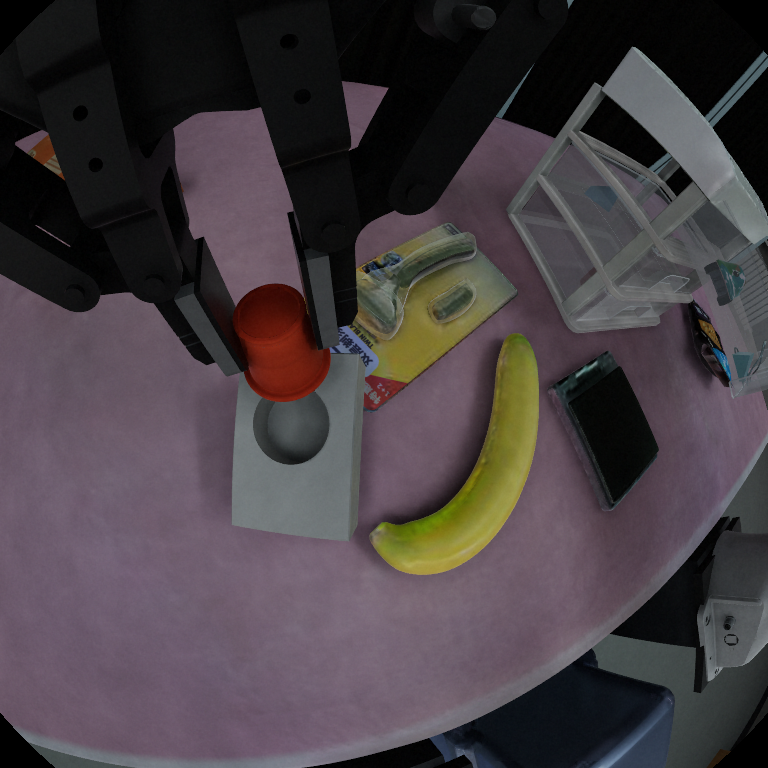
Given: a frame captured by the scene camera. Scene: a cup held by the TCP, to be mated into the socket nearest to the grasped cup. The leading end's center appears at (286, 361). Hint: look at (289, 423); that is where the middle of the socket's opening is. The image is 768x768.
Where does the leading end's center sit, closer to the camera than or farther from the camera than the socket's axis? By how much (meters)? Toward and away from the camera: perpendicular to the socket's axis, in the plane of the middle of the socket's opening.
0.0000 m

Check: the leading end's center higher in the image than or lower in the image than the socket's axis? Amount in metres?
Higher, 0.0218 m
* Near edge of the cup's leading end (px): (327, 375)
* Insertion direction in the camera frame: [0.05, 0.15, 0.99]
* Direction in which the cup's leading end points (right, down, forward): [-0.05, 0.44, 0.90]
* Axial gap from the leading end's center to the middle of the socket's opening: 0.0278 m
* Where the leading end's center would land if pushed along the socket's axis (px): (307, 375)
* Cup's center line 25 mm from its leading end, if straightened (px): (259, 342)
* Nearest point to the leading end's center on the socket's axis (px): (265, 420)
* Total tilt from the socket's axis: 18.1°
